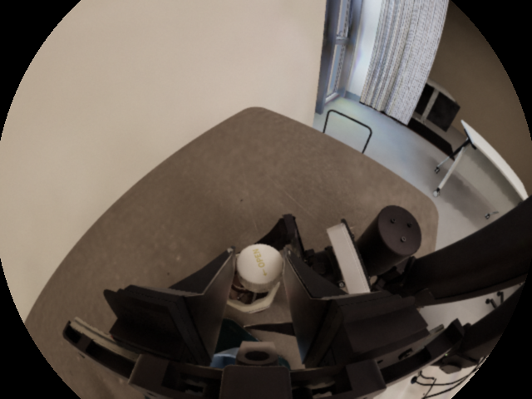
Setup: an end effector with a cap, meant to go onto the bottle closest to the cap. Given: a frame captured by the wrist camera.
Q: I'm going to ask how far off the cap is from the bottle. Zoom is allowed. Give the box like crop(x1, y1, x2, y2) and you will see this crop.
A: crop(210, 220, 310, 320)
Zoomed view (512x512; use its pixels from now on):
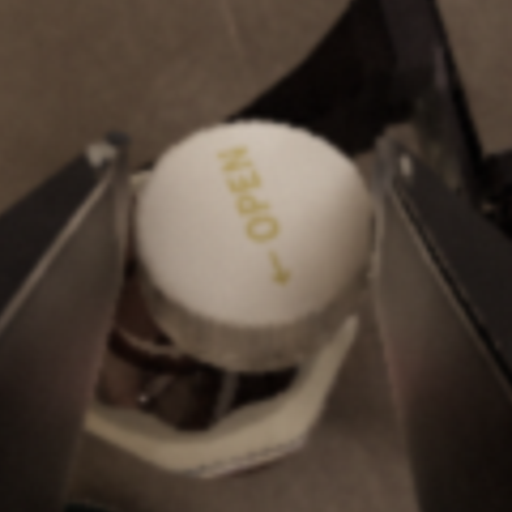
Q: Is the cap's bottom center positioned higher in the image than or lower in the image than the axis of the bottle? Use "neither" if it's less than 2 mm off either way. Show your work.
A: Bottom at [253, 270], bottle at [168, 263]
Gap along the axis ≈ 11.3 mm
Pushed straight on, it lands at [254, 286]
Its miss has a component of 20.7 px toward the bottom of the picture
Scale that way ≈ 6.57 px/mm
Offset = 20.7 / 6.57 = 3.2 mm
Answer: lower
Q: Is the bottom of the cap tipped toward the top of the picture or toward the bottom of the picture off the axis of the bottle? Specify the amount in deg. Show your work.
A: Bottom at [253, 270]
10 mm back along its center line: [253, 235]
If it were straight, that would be at [252, 254]
The difference has a component of 18.9 px toward the top of the picture
At about 7.63 px/mm, that's 18.9 / 7.63 = 2.5 mm
Its rear end leans asin(2.5 / 10) = 14° that way, so its bottom points toward the bottom of the picture
Answer: 14 deg down
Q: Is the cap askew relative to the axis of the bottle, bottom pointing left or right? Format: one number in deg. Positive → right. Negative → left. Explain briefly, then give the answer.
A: Bottom at [253, 270]
10 mm back along its center line: [253, 235]
If it were straight, that would be at [252, 254]
The difference has a component of 1.2 px right
At about 8.03 px/mm, that's 1.2 / 8.03 = 0.1 mm
Its rear end leans asin(0.1 / 10) = 1° that way, so its bottom points left
Answer: -1
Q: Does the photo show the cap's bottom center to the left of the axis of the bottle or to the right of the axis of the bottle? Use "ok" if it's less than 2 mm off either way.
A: right
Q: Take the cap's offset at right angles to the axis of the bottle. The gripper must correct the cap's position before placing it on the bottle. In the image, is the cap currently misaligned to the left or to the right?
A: To the right
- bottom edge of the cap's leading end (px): [252, 373]
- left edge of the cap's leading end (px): [142, 266]
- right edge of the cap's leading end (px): [365, 270]
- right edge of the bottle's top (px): [253, 265]
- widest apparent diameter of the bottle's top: 166 px
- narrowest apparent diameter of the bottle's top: 159 px
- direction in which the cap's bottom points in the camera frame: [-0.03, 0.75, 0.66]
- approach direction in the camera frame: [-0.02, 0.57, 0.82]
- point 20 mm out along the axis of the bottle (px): [153, 230]
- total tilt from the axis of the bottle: 14 deg
